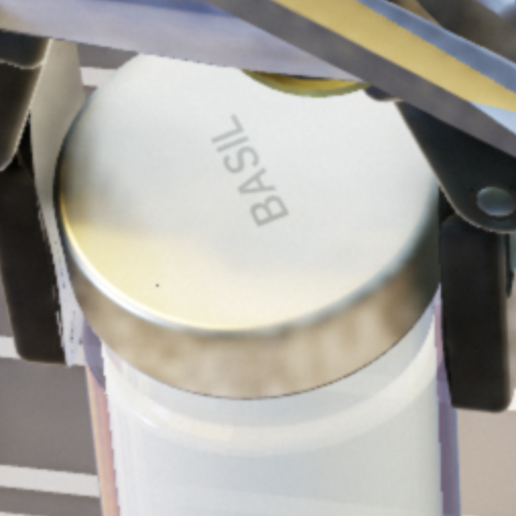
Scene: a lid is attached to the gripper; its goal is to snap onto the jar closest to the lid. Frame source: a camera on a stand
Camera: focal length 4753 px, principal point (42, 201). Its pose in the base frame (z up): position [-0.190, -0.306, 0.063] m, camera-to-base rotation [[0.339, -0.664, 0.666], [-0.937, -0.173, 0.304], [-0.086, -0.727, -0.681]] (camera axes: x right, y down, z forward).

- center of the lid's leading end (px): (258, 240)
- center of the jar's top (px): (265, 307)
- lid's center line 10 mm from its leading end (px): (249, 190)
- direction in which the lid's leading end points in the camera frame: [0.14, 0.58, 0.80]
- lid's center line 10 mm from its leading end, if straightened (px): (253, 177)
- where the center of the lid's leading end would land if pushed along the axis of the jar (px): (264, 318)
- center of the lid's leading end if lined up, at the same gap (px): (259, 229)

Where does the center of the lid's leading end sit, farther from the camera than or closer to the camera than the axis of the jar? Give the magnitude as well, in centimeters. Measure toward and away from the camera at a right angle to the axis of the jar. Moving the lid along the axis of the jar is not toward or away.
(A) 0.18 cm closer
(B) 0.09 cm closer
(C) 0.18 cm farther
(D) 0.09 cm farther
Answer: A

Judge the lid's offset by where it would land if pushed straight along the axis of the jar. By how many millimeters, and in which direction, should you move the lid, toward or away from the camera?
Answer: 1.8 mm away from the camera

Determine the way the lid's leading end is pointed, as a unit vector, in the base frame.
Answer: [0.19, 0.02, -0.98]

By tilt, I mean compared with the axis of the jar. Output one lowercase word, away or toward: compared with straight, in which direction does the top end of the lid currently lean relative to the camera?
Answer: toward

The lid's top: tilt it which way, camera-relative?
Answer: Away from the camera.

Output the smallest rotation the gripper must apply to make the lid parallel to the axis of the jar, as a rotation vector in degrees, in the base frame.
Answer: [-1, 11, 0]

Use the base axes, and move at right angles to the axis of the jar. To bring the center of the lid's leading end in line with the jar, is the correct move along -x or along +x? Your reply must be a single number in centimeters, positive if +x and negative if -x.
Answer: 0.18

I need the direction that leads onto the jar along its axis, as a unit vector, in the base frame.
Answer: [0.00, 0.00, -1.00]
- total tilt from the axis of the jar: 11.2°
